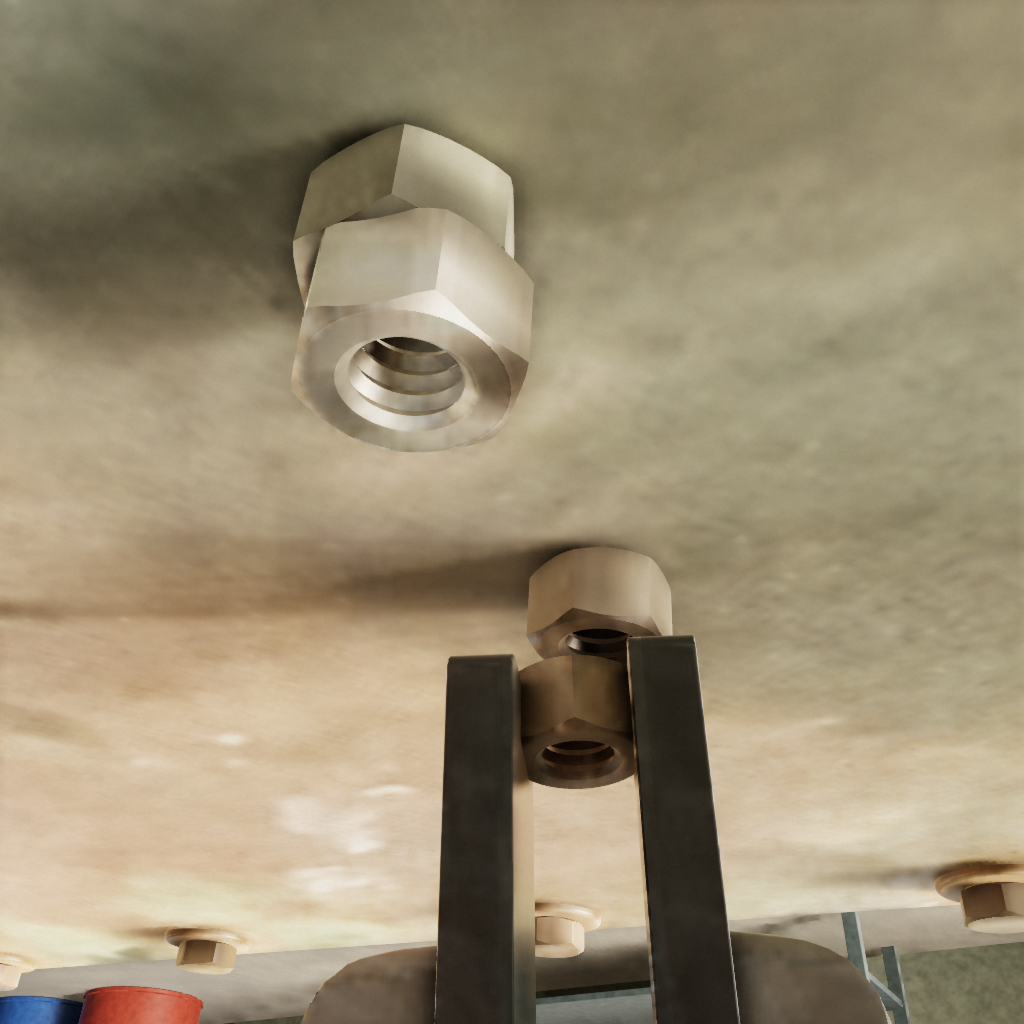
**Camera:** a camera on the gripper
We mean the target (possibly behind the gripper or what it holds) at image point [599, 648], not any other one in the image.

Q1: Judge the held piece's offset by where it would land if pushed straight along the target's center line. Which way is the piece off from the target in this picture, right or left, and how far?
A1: Left, 2.6 mm

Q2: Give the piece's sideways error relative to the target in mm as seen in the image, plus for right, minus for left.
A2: -2.6 mm

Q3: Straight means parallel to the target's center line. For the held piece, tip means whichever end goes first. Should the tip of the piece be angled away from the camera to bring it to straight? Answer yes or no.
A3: no

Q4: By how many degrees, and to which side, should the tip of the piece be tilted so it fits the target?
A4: 3.5° to the right

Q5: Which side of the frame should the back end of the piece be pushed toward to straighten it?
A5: Left

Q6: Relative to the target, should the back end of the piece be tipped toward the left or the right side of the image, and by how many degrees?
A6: Toward the left side, 3.5 degrees

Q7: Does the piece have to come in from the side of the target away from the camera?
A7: Yes

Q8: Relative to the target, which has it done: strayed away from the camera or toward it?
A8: away
